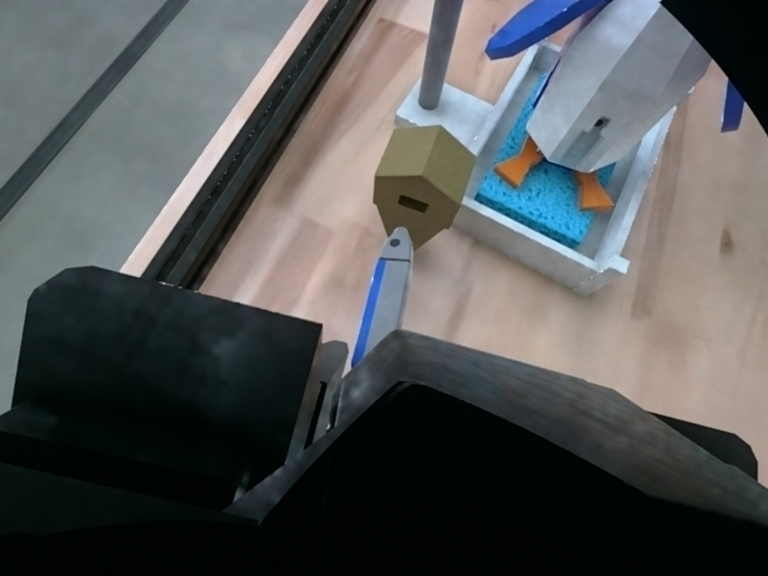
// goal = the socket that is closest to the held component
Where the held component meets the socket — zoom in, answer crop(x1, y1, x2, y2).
crop(330, 150, 520, 340)
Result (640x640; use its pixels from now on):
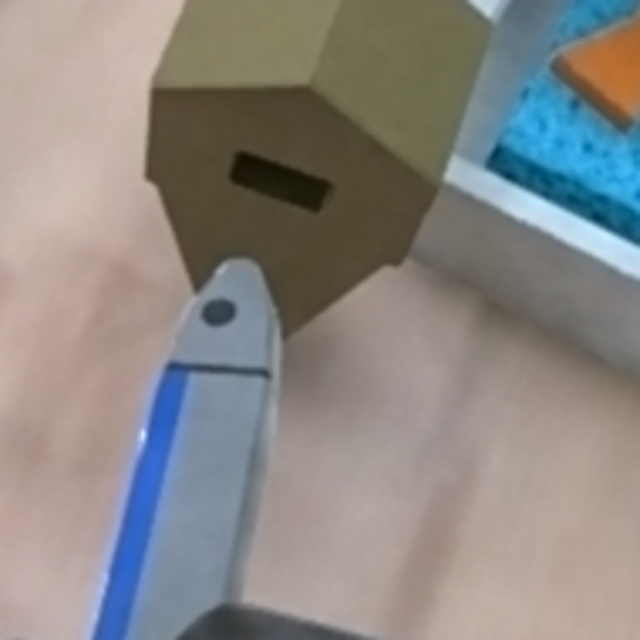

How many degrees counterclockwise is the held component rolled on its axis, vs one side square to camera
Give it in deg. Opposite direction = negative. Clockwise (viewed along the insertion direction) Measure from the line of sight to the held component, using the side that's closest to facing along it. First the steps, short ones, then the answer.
Across its leading end, its midline runs from [225, 275] to [264, 277]
Square to the camera, that would run from [225, 272] to [264, 280]
So it's rolled about 15° counterclockwise
Answer: +15

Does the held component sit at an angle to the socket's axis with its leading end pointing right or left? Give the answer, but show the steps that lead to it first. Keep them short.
Leading end at [244, 276]
30 mm back along its center line: [192, 507]
If it were straight, that would be at [153, 517]
The difference has a component of 32.5 px right
At about 9.76 px/mm, that's 32.5 / 9.76 = 3.3 mm
Its back end leans asin(3.3 / 30) = 6° that way, so its leading end points left
Answer: Left

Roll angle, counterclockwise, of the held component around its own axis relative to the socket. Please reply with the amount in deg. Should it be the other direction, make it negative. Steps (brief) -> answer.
Across its leading end, its midline runs from [225, 275] to [264, 277]
Matched to the socket, that would run from [225, 271] to [264, 281]
So it's rolled about 17° counterclockwise
Answer: +17

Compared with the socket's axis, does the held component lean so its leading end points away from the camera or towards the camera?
Away

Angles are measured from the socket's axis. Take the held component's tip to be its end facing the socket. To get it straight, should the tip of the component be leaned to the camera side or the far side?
Lean it 12° to the camera side.

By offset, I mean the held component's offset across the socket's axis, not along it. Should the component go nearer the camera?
No

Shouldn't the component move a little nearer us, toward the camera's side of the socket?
No

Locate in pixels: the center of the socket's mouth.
[281, 182]

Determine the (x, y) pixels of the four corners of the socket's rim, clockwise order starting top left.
[234, 147], [337, 183], [325, 216], [228, 182]

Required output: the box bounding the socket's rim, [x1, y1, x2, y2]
[228, 147, 337, 216]

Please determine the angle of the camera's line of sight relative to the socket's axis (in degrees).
58°

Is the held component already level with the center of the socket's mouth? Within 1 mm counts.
No

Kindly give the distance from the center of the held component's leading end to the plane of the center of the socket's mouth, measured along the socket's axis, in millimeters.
16.3 mm

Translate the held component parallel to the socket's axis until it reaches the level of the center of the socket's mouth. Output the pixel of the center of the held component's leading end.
[289, 158]
